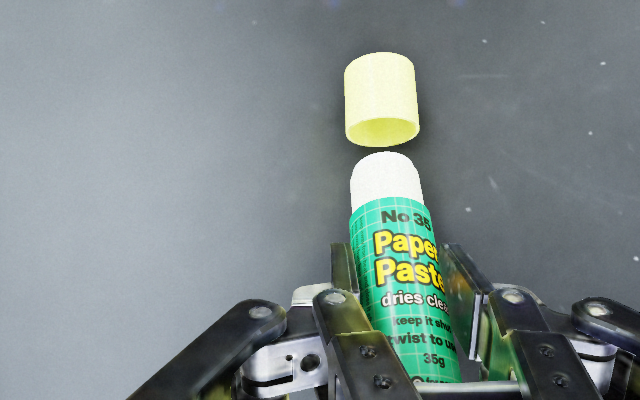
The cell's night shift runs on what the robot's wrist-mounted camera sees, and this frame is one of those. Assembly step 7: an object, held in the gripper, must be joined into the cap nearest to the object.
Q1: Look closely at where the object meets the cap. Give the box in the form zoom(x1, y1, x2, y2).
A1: zoom(160, 50, 510, 400)
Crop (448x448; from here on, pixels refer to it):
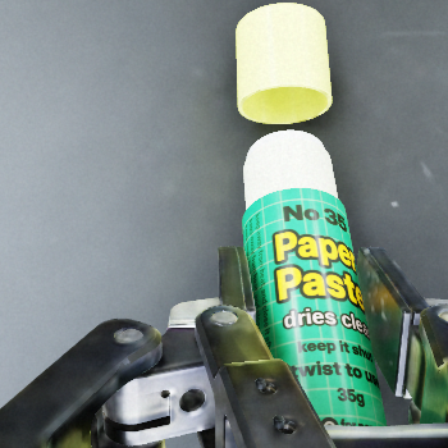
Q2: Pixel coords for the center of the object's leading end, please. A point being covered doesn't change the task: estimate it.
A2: (285, 156)
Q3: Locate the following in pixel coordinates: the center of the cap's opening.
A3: (284, 105)
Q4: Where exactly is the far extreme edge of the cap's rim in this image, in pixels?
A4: (285, 122)
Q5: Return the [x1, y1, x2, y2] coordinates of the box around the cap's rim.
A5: [242, 87, 327, 122]
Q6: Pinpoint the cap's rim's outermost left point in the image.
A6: (242, 109)
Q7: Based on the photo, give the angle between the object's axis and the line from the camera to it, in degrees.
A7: 49°
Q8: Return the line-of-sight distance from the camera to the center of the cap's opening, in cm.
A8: 20.5 cm
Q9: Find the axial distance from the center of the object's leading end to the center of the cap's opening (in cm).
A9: 1.82 cm
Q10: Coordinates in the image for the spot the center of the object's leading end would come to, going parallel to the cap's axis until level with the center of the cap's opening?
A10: (282, 103)
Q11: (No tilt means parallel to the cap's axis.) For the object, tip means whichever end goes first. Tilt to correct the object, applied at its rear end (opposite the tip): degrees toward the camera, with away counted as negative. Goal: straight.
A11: -21°
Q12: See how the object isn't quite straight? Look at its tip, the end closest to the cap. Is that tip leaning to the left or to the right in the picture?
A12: Left
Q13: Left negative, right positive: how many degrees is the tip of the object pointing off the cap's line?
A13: -3°
